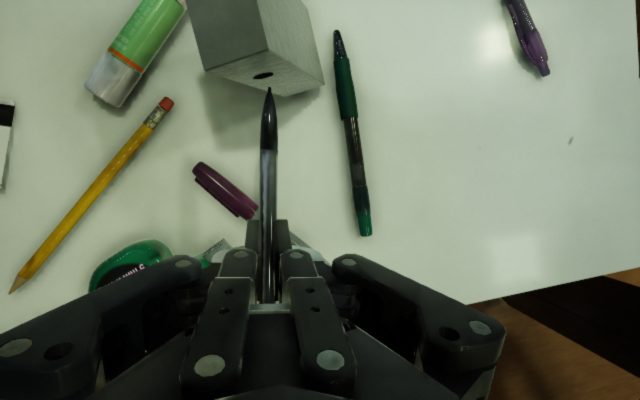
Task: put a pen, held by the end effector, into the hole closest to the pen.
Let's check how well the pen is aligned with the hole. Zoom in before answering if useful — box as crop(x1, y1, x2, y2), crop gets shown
crop(220, 50, 320, 150)
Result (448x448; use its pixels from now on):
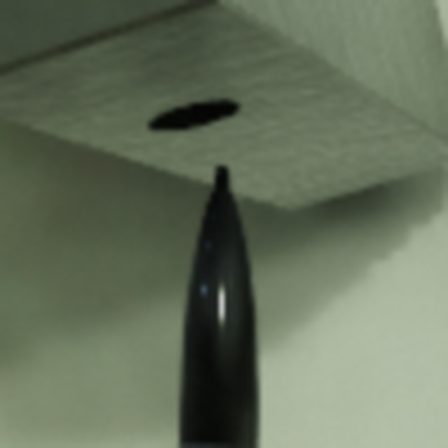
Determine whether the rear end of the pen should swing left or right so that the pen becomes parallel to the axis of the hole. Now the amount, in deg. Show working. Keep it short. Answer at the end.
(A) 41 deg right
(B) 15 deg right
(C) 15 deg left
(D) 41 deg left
Leading end at (222, 167)
20 mm back along its center line: (220, 364)
If it were straight, that would be at (270, 359)
The difference has a component of 50.3 px left
At about 9.64 px/mm, that's 50.3 / 9.64 = 5.2 mm
Its rear end leans asin(5.2 / 20) = 15° that way, so its leading end points right
=> B
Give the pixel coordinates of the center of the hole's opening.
(194, 116)
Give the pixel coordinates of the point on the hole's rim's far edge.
(197, 127)
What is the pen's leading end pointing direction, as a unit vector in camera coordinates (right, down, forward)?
[0.03, -0.99, -0.10]
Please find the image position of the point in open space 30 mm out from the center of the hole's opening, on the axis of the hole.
(266, 404)
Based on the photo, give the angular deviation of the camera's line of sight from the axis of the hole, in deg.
76 deg
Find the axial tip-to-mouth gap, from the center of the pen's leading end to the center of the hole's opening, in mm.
5.7 mm
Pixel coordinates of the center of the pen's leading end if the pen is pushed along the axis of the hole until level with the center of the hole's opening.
(208, 111)
